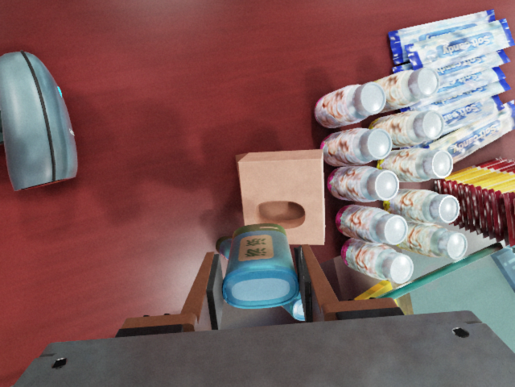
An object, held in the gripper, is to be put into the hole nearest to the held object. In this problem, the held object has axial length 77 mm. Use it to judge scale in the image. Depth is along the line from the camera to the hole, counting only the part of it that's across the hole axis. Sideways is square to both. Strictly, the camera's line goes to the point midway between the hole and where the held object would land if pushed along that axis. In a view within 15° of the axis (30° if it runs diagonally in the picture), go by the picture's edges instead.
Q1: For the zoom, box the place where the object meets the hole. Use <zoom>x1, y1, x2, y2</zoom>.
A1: <zoom>180, 180, 350, 350</zoom>
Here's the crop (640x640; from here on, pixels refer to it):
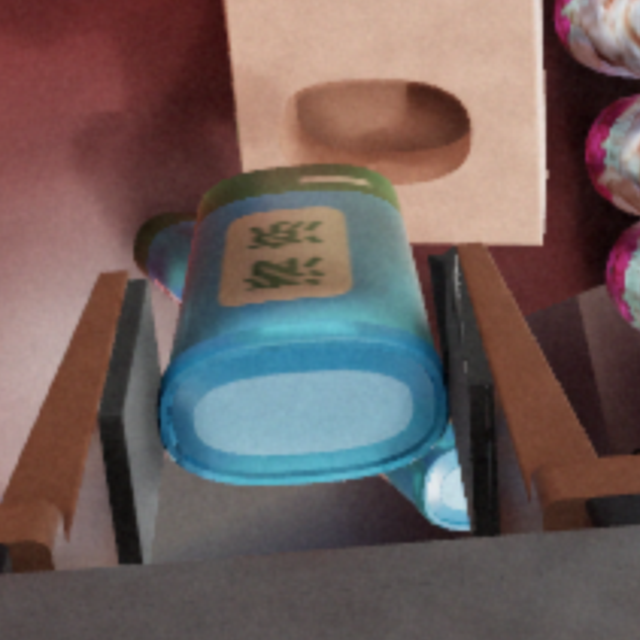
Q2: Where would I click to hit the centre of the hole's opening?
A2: [373, 133]
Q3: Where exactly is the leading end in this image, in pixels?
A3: [298, 217]
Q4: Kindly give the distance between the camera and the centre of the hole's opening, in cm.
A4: 28.9 cm
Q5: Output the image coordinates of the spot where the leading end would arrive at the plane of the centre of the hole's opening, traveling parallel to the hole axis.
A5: [332, 145]
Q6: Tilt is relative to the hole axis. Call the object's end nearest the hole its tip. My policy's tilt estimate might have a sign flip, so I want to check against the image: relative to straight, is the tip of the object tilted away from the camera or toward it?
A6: The tip is tilted away from the camera.
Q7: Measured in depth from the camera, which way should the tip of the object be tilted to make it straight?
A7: Toward the camera
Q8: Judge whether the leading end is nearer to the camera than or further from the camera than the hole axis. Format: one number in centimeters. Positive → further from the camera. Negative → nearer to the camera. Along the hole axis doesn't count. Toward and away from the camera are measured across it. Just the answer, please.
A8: +0.66
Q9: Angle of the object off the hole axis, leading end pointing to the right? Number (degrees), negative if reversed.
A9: -9
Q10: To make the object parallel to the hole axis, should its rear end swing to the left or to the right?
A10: Left
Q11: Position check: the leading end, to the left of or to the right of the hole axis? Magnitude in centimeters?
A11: 0.69 cm left
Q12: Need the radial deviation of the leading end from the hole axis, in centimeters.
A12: 0.96
